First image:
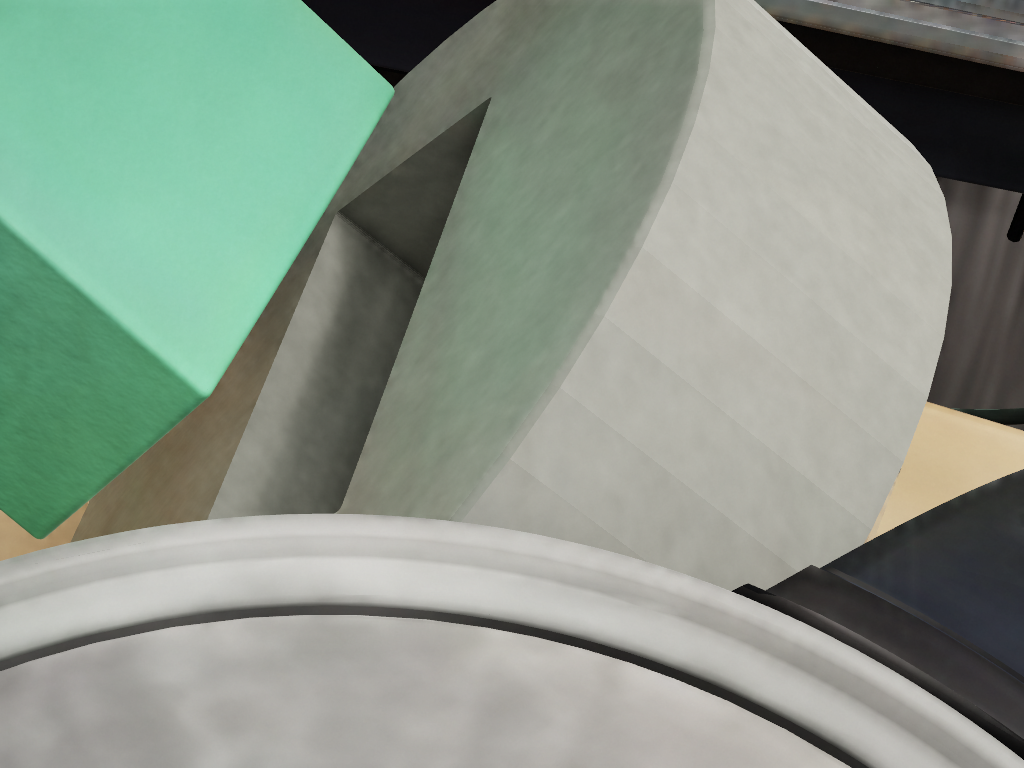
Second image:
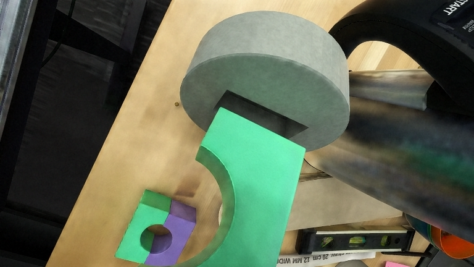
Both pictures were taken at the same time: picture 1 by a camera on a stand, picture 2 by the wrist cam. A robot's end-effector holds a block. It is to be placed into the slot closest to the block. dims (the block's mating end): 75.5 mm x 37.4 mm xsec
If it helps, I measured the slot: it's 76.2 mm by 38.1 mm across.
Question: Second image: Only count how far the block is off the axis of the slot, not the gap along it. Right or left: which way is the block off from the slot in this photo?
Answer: It's off to the right.
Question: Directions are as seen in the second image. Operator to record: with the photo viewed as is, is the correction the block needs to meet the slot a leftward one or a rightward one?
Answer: Leftward
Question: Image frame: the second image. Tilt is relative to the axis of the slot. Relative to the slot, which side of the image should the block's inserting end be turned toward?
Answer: Left
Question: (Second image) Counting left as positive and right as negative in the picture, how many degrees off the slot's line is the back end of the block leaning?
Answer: 9°
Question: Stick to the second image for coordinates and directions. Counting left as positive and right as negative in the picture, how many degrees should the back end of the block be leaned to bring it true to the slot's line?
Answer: -9°
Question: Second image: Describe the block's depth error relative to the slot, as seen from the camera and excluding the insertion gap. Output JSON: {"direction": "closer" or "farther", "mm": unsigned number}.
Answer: {"direction": "farther", "mm": 4.4}
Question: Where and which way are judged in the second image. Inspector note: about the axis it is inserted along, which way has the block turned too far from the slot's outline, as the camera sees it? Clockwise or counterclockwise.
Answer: counterclockwise
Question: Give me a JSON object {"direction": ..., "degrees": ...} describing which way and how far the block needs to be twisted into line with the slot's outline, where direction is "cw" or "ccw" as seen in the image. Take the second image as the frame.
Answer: {"direction": "cw", "degrees": 8}
